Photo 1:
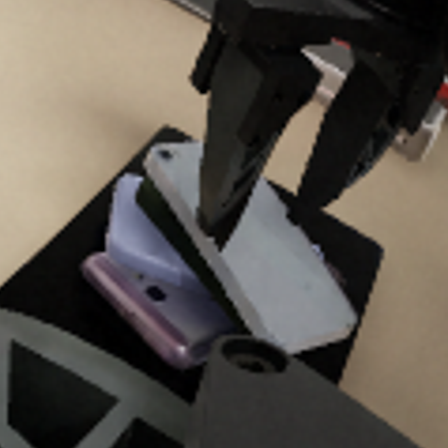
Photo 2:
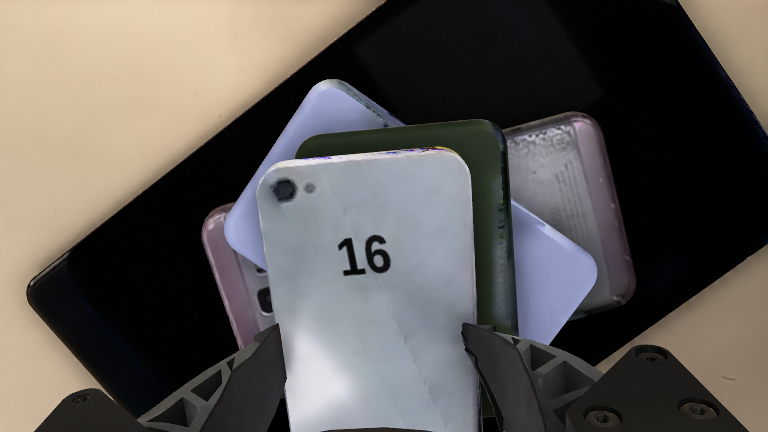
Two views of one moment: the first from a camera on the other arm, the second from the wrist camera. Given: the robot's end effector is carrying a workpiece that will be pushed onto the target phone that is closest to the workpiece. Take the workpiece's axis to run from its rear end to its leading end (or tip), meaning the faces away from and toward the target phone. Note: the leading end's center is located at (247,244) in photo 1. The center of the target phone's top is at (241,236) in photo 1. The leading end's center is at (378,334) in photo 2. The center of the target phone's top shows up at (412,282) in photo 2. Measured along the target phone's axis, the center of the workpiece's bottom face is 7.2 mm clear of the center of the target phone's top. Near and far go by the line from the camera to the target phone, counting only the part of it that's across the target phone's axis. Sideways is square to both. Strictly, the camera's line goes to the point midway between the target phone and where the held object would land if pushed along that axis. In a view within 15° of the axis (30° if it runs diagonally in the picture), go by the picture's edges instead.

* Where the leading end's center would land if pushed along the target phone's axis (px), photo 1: (240,258)
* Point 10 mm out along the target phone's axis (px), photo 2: (414,291)
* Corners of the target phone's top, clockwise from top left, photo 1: (134,176), (228,168), (347,298), (254,319)
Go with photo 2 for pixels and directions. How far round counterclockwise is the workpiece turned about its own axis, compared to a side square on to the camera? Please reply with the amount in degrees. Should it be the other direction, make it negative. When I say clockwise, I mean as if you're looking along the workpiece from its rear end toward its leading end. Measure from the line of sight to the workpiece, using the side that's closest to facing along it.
+4
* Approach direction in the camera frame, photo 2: [-0.02, -0.15, 0.99]
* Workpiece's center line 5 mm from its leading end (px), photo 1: (252,235)
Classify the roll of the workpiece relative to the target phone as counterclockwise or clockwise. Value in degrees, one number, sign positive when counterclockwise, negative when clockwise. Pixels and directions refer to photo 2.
0
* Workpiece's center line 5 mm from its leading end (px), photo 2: (378,341)
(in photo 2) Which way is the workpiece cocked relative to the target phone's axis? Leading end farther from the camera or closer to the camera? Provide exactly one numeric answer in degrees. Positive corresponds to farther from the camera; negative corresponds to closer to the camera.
-7
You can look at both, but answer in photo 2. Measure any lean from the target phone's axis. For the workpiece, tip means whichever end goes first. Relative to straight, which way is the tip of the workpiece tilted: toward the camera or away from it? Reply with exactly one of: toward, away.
toward
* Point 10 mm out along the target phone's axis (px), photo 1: (250,217)
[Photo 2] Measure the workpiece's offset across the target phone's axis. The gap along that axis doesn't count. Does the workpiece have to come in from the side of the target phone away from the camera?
Yes
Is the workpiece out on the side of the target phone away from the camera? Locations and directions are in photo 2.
Yes
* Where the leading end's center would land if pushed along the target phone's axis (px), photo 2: (378,326)
